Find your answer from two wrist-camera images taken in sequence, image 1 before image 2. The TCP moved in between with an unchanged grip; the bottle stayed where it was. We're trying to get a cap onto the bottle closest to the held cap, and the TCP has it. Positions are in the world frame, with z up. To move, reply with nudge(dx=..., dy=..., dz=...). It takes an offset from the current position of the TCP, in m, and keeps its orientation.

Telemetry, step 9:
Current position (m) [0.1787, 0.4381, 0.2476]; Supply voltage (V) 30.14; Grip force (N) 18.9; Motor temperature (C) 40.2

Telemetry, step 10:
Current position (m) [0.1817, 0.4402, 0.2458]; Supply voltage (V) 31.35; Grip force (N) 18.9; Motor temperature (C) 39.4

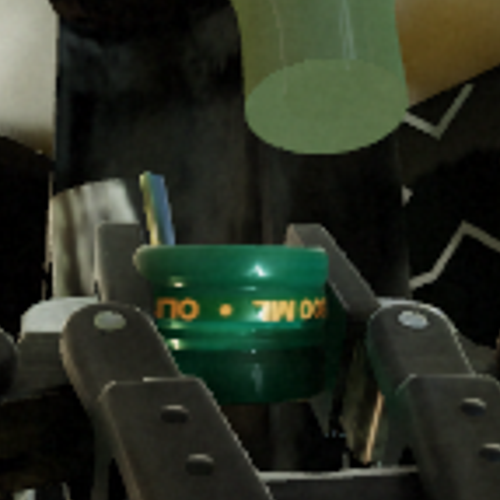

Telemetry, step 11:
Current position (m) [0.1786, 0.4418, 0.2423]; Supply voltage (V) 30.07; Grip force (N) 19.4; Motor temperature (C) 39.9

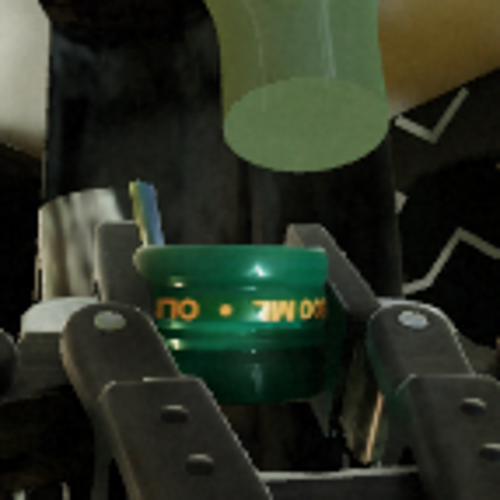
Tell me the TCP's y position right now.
0.4418
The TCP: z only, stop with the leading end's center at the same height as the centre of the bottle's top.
nudge(dx=0.0000, dy=0.0000, dz=-0.0109)
